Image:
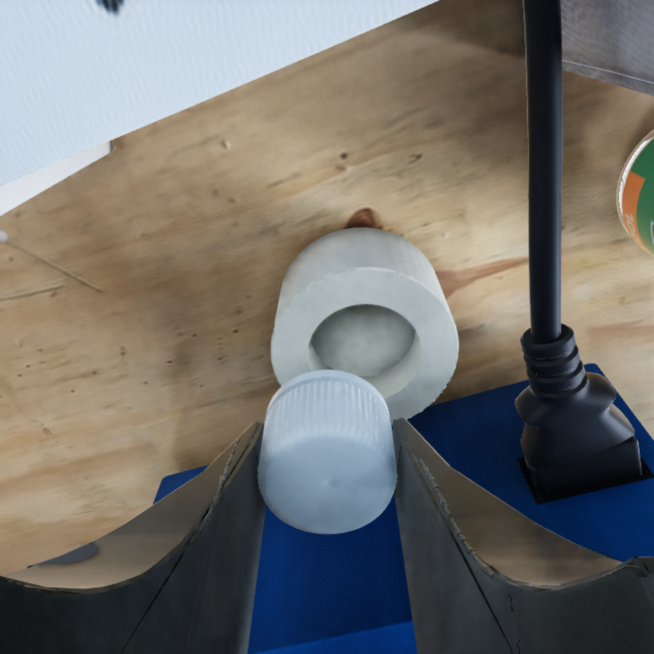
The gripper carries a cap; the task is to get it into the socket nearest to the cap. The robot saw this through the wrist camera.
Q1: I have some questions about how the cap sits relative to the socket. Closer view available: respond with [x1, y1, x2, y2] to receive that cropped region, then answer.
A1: [170, 270, 470, 570]
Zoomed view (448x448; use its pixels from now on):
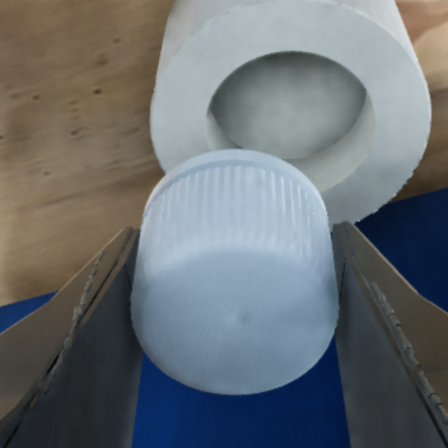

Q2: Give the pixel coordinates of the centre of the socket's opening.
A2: (290, 127)

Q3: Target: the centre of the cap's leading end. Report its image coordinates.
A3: (235, 228)

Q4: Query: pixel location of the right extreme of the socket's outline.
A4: (375, 124)

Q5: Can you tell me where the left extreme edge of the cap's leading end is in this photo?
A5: (142, 231)

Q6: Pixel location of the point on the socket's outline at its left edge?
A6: (205, 130)

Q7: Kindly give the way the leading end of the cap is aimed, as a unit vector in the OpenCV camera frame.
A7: [0.01, -0.45, 0.89]

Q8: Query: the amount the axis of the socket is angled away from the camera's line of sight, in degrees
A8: 31

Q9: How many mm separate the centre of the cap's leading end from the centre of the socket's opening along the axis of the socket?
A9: 29 mm

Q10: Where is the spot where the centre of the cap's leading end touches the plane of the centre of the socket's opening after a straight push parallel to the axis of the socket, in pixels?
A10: (236, 140)

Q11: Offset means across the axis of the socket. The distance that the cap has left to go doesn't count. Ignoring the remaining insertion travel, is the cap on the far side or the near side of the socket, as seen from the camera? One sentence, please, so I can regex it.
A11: It is on the far side.

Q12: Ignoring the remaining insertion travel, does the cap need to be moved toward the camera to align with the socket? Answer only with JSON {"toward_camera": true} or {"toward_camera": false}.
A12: {"toward_camera": true}
